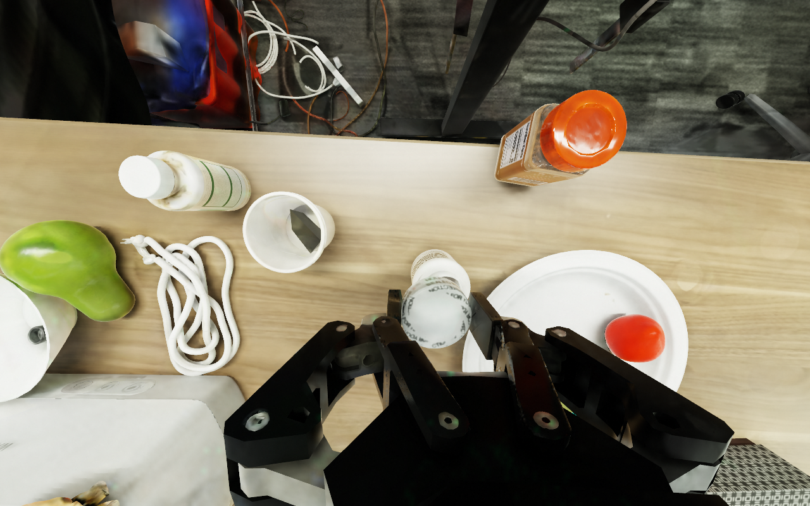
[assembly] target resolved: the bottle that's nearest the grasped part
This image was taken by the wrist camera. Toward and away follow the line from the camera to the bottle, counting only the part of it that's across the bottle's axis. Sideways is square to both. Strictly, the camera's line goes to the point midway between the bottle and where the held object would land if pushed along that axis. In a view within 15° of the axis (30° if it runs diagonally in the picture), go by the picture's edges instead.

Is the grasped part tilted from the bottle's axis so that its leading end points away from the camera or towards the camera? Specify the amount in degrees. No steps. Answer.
towards, 8°
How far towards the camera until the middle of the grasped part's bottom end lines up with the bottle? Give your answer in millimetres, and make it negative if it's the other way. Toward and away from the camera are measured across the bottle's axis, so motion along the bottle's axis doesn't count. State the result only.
-7.2
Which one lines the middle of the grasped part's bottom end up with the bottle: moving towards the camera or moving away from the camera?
away
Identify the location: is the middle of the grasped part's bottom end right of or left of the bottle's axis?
left
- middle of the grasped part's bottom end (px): (432,305)
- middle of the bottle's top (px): (444,295)
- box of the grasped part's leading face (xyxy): [401, 275, 464, 333]
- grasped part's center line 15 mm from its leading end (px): (437,317)
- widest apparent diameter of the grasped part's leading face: 64 px
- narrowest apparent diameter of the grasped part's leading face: 57 px
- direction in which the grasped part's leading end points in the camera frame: [-0.07, -0.27, 0.96]
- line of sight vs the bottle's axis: 19°
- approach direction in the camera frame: [0.00, -0.14, 0.99]
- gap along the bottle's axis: 30.9 mm
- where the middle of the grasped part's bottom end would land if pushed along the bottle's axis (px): (428,291)
